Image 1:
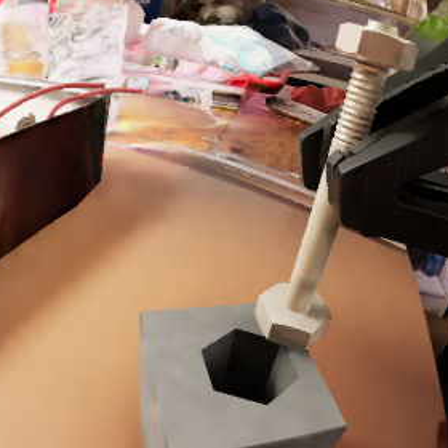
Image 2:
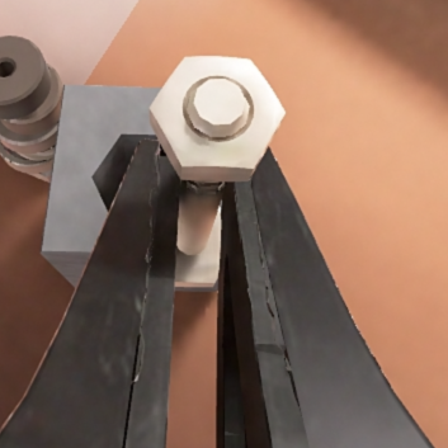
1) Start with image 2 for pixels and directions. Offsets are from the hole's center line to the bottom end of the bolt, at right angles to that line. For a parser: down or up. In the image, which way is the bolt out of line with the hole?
down
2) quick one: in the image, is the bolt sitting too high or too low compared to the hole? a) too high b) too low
b
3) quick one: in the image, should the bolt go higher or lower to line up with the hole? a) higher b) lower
a
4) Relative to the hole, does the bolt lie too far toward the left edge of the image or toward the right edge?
It lies too far toward the right edge.
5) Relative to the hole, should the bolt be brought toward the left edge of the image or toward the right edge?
It should be brought toward the left edge.
